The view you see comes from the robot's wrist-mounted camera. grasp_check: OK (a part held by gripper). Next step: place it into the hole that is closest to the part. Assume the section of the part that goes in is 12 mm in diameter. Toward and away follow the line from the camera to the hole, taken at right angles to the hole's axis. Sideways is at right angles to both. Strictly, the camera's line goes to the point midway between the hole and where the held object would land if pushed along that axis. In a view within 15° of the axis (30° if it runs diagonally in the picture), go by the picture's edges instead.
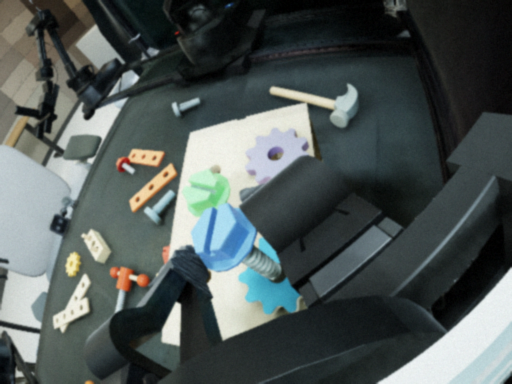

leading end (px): [274, 271]
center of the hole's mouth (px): [277, 273]
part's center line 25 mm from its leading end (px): [252, 256]
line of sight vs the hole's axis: 19°
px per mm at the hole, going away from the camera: 1.5
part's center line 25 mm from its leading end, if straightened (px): [260, 263]
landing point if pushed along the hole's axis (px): [276, 272]

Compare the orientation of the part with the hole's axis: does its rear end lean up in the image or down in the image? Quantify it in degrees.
4° up

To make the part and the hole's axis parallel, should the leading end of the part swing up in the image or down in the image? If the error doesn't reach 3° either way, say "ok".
up

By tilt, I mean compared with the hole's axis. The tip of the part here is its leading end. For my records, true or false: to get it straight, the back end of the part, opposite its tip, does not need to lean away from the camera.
True

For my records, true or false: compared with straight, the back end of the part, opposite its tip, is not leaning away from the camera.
False
